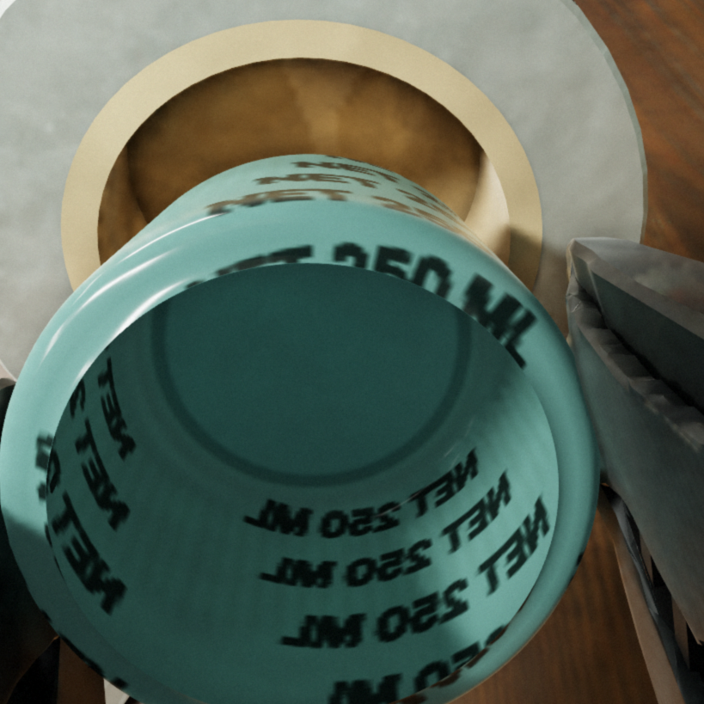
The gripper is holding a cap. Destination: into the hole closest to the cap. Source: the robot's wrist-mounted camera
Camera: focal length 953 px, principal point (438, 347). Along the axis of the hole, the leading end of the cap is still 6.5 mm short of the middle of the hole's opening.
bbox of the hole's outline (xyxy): [97, 57, 510, 412]
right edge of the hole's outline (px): (509, 255)
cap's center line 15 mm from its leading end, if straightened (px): (317, 470)
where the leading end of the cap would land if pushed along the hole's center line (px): (313, 300)
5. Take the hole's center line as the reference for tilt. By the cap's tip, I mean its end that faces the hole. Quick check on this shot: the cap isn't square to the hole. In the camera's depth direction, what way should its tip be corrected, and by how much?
Toward the camera, 17°
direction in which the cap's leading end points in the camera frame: [-0.12, -0.32, 0.94]
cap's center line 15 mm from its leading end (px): (312, 414)
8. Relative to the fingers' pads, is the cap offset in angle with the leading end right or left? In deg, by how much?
4° left
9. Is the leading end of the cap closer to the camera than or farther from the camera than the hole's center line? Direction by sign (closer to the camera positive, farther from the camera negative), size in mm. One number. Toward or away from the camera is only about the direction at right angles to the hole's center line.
-4.4
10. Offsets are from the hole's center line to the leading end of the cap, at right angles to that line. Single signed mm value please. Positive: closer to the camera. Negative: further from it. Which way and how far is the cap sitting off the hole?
-4.4
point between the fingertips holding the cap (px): (321, 384)
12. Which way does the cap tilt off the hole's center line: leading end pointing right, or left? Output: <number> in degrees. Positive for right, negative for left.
1
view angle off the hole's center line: 31°
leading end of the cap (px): (314, 344)
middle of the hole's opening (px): (310, 257)
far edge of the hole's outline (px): (313, 413)
